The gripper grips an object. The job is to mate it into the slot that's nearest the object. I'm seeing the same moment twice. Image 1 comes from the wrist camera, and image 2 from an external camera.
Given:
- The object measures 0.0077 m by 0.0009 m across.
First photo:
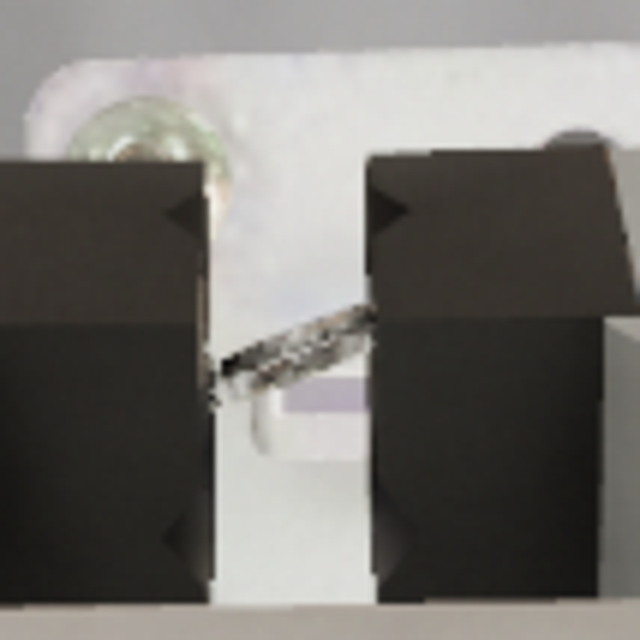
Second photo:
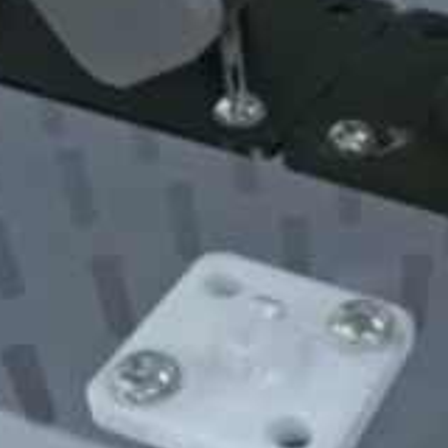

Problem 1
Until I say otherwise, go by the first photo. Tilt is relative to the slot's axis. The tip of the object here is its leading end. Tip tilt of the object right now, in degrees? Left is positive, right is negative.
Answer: +5°

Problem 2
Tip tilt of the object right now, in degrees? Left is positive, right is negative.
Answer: +5°

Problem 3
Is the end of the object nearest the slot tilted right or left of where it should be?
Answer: left

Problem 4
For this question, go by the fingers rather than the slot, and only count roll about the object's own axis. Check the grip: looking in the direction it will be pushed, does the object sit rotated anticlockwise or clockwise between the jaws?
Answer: It sits rotated anticlockwise between the jaws.

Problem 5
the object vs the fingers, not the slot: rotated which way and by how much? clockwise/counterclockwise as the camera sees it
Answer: counterclockwise, 20°

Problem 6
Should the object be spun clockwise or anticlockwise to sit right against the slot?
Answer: clockwise

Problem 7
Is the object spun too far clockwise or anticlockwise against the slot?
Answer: anticlockwise

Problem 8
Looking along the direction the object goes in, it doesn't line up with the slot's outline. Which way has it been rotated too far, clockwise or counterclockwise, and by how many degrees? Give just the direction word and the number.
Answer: counterclockwise 20
